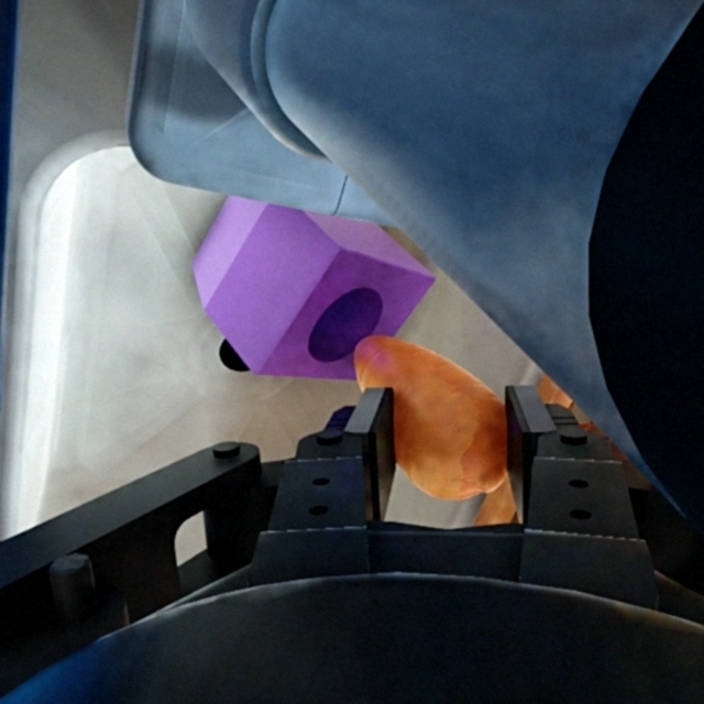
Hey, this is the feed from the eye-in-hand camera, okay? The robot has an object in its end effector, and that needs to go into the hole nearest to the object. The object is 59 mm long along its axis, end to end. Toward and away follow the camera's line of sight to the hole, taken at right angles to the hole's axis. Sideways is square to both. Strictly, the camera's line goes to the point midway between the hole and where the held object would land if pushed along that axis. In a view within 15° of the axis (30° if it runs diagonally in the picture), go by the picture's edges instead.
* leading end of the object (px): [365, 342]
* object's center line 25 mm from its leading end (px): [414, 395]
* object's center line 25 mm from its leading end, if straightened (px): [418, 399]
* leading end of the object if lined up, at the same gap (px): [350, 329]
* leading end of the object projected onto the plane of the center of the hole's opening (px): [361, 339]
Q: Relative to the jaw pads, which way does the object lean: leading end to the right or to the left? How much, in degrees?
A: 37° left
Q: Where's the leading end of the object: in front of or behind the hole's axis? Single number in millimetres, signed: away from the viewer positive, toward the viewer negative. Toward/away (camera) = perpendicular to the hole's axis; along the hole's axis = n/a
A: +11
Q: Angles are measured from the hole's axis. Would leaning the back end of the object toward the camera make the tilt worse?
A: Yes
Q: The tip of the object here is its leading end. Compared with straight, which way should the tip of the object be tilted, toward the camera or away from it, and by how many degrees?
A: Toward the camera, 8°
